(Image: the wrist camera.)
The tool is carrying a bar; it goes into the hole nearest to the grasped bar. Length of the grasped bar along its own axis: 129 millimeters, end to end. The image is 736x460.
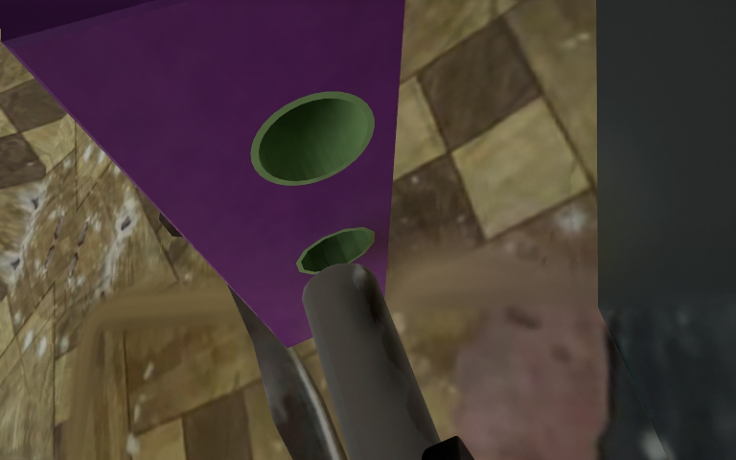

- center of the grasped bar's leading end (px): (332, 269)
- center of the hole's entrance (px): (336, 252)
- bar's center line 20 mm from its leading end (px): (357, 342)
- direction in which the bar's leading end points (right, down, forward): [-0.34, -0.83, 0.43]
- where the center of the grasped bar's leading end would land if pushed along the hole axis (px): (325, 252)
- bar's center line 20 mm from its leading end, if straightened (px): (362, 340)
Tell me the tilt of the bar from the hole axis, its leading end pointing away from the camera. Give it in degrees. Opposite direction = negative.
1
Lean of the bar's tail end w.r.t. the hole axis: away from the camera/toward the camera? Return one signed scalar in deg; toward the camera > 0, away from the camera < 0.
1
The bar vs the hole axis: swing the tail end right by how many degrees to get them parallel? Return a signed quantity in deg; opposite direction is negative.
4
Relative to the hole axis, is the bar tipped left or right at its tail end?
left
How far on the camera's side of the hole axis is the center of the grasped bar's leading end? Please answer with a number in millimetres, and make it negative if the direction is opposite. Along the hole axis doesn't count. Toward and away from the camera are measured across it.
2.6
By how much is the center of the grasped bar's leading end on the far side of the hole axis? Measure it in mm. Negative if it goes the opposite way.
-2.6
